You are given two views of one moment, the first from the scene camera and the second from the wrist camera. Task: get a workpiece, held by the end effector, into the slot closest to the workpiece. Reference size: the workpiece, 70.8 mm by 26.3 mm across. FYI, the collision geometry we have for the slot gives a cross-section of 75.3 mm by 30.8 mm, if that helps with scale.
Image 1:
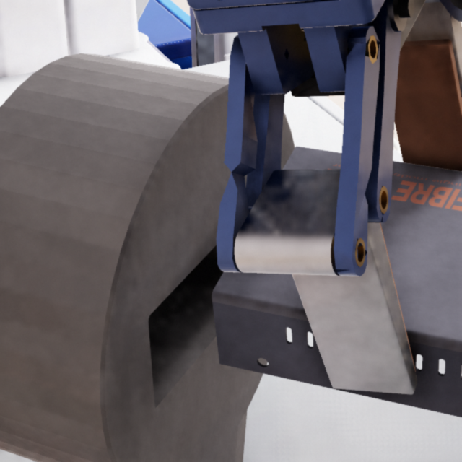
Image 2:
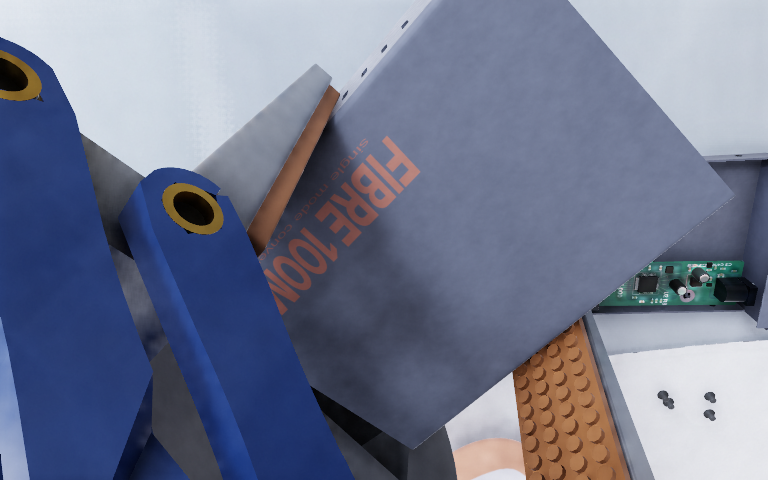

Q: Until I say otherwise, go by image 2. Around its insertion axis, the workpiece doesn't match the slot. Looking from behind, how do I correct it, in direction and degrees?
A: Clockwise by 8.2°

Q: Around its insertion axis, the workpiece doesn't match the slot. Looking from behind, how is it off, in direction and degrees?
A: Counter-clockwise by 8.2°

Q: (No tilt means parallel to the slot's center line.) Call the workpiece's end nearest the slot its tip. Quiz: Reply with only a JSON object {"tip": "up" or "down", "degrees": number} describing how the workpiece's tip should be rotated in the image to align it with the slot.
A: {"tip": "up", "degrees": 4.8}

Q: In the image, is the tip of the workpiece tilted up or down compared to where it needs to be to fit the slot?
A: down

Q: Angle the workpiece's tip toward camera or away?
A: toward

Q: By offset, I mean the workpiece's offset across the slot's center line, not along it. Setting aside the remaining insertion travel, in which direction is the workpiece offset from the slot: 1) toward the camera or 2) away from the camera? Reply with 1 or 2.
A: 1

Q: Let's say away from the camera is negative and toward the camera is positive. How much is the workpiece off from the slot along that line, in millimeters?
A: +14.5 mm

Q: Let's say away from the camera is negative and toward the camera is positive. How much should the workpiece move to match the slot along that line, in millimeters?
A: -14.5 mm
